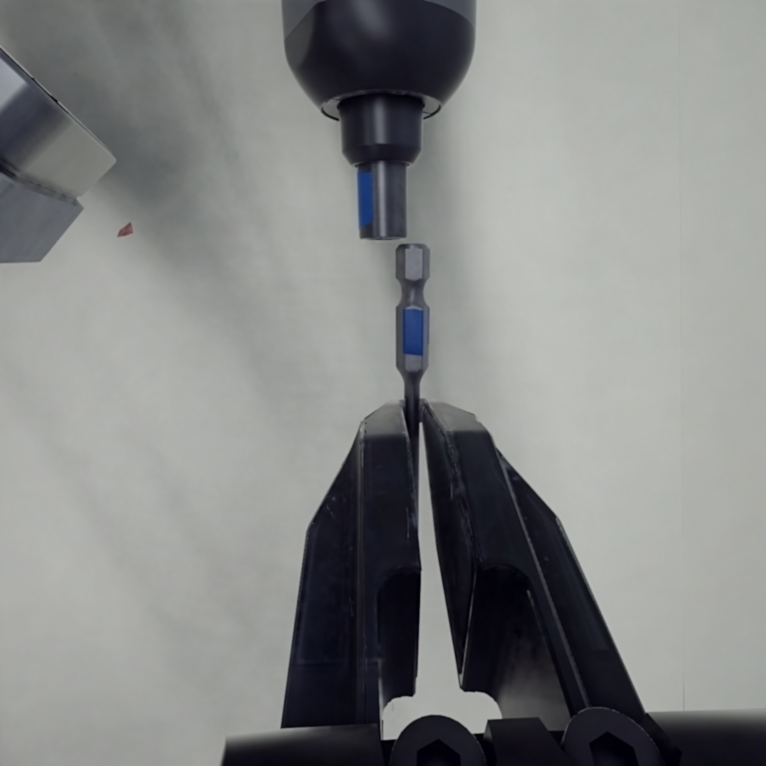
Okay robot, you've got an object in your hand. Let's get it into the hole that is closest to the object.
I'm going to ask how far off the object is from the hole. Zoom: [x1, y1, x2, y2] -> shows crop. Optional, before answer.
[300, 190, 490, 380]
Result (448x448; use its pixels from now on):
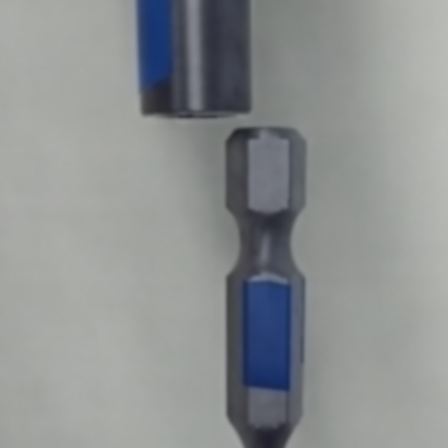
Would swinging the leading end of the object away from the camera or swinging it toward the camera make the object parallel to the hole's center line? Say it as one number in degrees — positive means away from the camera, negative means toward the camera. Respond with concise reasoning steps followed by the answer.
Leading end at (265, 127)
20 mm back along its center line: (264, 357)
If it were straight, that would be at (266, 356)
The difference has a component of 0.9 px toward the camera
At about 1.98 px/mm, that's 0.9 / 1.98 = 0.5 mm
Its back end leans asin(0.5 / 20) = 1° that way, so its leading end points away from the camera
Answer: -1
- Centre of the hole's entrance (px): (196, 116)
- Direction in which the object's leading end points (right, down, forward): [-0.01, -0.97, -0.24]
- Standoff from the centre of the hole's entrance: 1.1 mm
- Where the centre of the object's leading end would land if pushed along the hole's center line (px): (265, 114)
